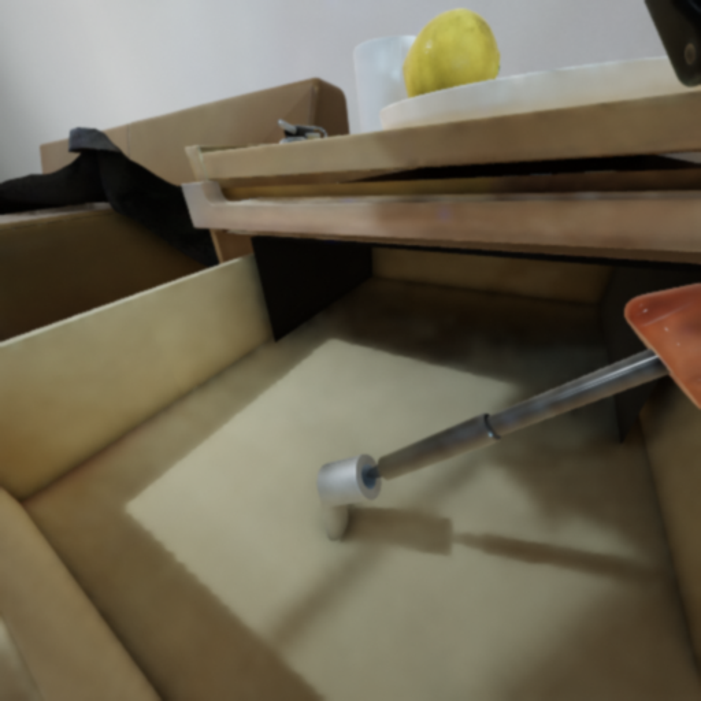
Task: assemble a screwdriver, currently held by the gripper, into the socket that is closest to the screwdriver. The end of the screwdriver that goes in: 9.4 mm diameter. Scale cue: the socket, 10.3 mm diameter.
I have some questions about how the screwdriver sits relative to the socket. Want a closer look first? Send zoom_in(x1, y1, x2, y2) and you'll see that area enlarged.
zoom_in(310, 400, 450, 540)
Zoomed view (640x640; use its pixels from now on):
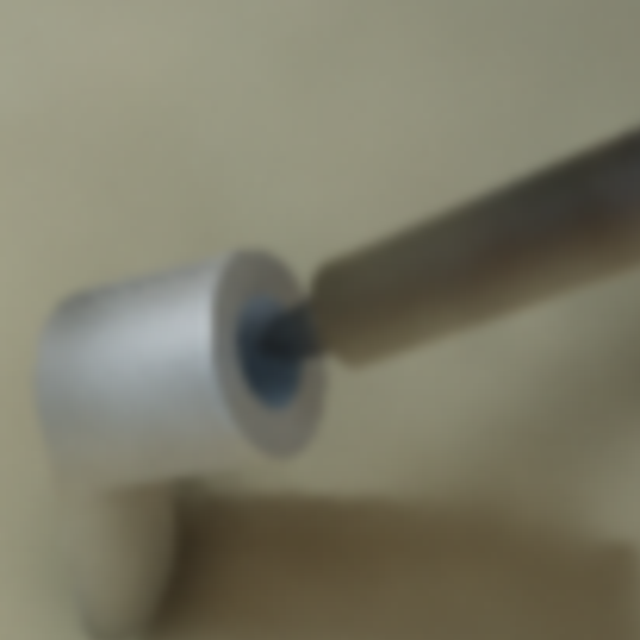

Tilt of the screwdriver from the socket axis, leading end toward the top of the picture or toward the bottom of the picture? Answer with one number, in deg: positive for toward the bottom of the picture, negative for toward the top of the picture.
6

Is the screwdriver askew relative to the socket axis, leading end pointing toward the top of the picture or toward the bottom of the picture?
down

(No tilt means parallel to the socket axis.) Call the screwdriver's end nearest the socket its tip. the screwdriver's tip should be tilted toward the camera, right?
yes

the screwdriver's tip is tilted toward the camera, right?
no
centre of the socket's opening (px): (270, 350)
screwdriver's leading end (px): (260, 347)
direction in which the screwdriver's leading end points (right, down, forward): [-0.64, 0.50, 0.58]

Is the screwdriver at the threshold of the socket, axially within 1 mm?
yes
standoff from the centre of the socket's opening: 0.2 mm
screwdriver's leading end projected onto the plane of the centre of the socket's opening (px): (259, 347)
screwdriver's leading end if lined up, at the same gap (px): (271, 350)
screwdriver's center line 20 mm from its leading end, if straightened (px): (444, 309)
